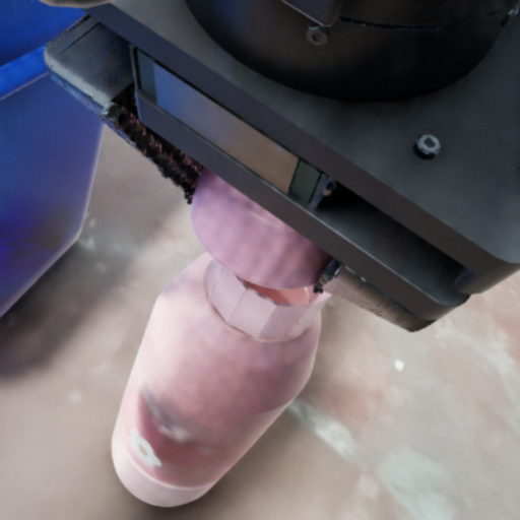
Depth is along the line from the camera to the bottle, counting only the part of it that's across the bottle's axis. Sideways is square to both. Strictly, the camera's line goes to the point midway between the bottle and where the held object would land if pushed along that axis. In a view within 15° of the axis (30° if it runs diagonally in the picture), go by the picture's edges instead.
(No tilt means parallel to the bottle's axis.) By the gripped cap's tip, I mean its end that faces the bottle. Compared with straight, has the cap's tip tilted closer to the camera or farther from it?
Closer to the camera.
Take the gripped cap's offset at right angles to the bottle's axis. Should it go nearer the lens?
No
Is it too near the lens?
Yes
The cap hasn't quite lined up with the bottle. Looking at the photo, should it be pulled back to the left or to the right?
It should be pulled back to the right.
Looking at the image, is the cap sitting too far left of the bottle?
Yes
